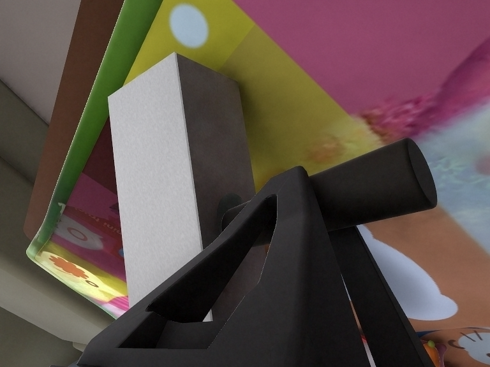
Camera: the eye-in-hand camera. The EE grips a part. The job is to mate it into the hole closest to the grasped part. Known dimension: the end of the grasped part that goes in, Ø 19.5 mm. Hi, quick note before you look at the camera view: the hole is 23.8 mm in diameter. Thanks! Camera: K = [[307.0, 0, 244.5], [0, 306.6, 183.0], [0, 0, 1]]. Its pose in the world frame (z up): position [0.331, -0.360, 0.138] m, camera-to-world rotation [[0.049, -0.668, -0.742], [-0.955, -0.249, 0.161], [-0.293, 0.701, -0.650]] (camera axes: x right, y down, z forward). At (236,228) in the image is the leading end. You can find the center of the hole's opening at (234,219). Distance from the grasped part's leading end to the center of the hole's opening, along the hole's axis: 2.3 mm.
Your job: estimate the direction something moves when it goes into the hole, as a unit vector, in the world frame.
[-0.60, 0.80, 0.00]
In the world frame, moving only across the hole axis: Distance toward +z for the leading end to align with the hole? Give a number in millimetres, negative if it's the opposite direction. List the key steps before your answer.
Move toward the bottom of the picture ≈ -4.2 mm, along [-0.55, -0.42, 0.72]
Move away from the viewer ≈ 3.0 mm, along [-0.58, -0.43, -0.69]
z: -4.2 × 0.72 + 3.0 × -0.69 = -5.1 mm
So: -5.1
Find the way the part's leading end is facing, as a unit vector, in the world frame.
[-0.72, 0.70, 0.00]
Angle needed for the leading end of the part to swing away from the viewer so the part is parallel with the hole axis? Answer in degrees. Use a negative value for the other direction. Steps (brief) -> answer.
Leading end at (236,228)
50 mm back along its center line: (341,196)
If it were straight, that would be at (351,211)
The difference has a component of 5.5 px toward the viewer
At about 0.98 px/mm, that's 5.5 / 0.98 = 5.6 mm
Its tail end leans asin(5.6 / 50) = 6° that way, so its leading end points away from the viewer
So: -6
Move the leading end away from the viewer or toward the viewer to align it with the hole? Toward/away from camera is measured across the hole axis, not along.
Away
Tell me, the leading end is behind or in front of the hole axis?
In front
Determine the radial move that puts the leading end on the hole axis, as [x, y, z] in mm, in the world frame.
[0.6, 0.4, -5.1]
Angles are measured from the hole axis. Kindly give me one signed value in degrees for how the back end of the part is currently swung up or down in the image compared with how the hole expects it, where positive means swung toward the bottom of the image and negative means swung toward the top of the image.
-6°
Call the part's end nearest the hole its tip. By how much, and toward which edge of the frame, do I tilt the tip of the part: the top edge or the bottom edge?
6° toward the top edge
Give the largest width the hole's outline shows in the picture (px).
54
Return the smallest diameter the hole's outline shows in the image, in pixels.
33
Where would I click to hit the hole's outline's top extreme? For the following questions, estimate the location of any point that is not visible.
(230,192)
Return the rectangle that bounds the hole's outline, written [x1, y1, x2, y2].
[216, 193, 250, 246]
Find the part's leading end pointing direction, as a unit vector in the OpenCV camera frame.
[-0.70, 0.31, 0.65]
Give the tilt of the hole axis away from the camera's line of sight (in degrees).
52
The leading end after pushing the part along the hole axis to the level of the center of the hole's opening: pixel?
(232,229)
